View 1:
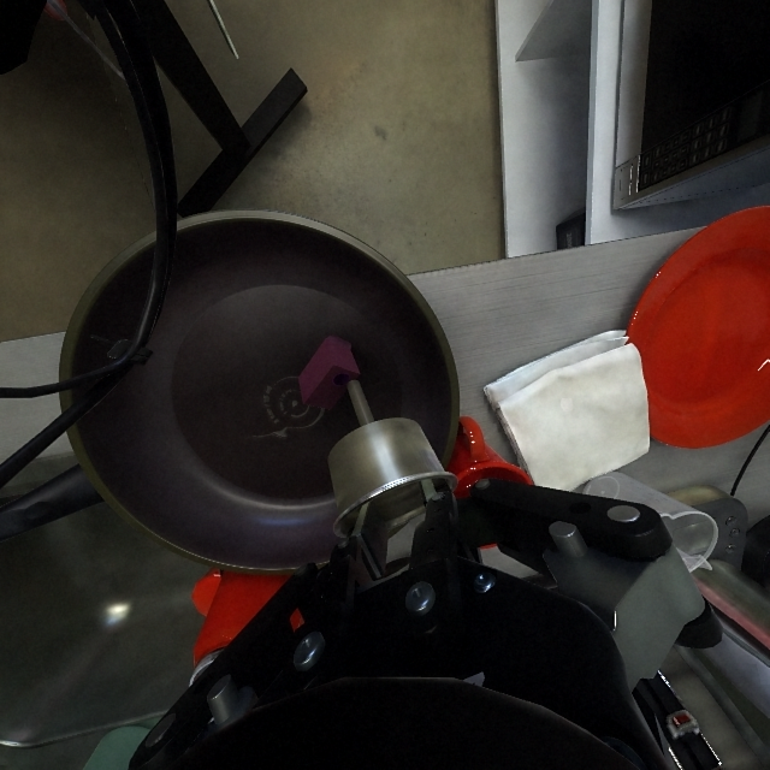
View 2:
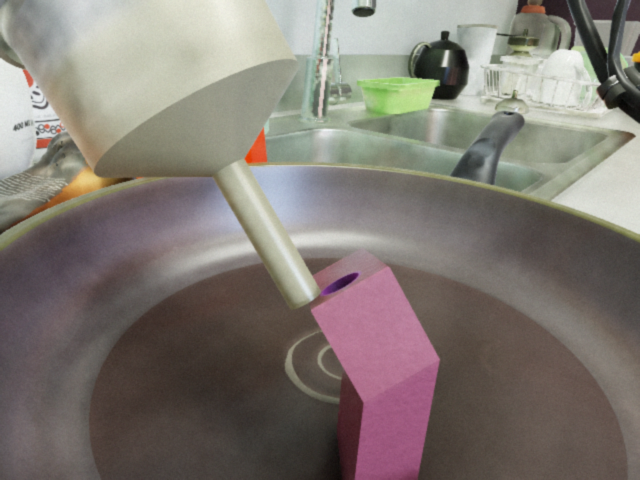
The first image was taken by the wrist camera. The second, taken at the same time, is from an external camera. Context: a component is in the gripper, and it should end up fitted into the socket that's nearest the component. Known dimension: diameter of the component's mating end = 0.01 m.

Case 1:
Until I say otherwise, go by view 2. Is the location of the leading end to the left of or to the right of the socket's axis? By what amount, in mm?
left, 11 mm
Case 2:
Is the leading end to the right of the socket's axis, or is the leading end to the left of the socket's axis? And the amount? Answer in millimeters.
left, 11 mm
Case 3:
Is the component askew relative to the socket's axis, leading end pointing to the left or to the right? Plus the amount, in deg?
right, 0.5°
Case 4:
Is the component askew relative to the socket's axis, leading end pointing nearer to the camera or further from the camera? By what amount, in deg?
nearer, 0.3°
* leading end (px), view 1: (353, 384)
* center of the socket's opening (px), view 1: (341, 379)
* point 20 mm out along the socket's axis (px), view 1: (348, 399)
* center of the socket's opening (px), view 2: (340, 283)
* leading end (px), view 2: (305, 299)
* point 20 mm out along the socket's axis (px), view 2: (305, 221)
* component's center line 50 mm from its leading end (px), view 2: (214, 143)
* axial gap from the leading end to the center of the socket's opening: 1 mm
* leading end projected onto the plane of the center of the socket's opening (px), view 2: (306, 301)
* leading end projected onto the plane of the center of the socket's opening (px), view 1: (352, 384)
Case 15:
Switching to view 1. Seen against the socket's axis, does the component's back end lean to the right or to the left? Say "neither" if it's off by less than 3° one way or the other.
neither
